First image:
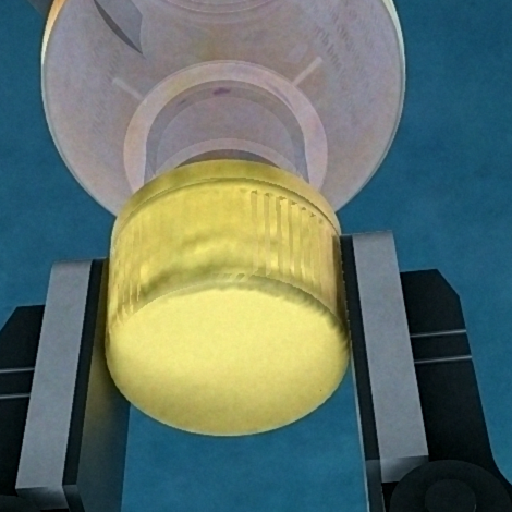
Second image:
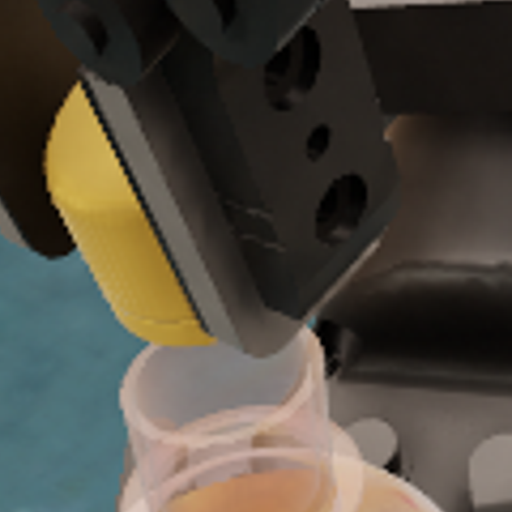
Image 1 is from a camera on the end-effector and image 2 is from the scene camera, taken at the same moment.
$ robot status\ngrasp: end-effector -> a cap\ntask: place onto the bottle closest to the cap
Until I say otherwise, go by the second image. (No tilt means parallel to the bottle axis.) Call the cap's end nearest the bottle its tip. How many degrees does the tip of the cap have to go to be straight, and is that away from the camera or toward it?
7°, toward the camera
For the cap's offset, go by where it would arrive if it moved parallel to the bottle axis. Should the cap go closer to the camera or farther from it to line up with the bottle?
Closer
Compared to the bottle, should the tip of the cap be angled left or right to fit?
Left.
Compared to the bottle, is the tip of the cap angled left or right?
Right.
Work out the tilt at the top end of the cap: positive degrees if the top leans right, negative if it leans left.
-12°
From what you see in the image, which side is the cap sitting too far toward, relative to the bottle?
The right
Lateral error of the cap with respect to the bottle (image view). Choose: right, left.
Right
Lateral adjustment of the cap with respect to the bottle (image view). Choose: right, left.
Left
